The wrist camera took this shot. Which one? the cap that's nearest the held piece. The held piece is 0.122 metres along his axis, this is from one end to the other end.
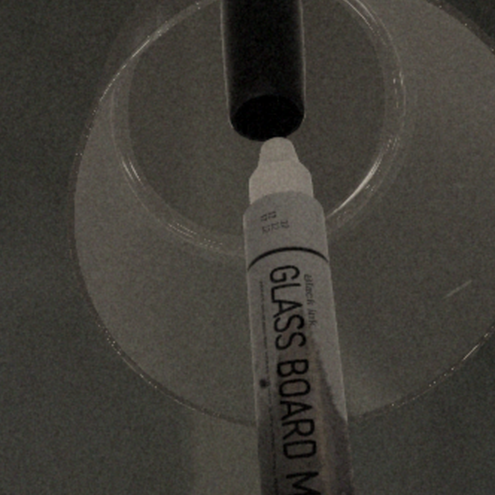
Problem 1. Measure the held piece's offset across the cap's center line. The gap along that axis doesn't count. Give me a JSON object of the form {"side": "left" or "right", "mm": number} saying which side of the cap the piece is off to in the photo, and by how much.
{"side": "right", "mm": 1.5}
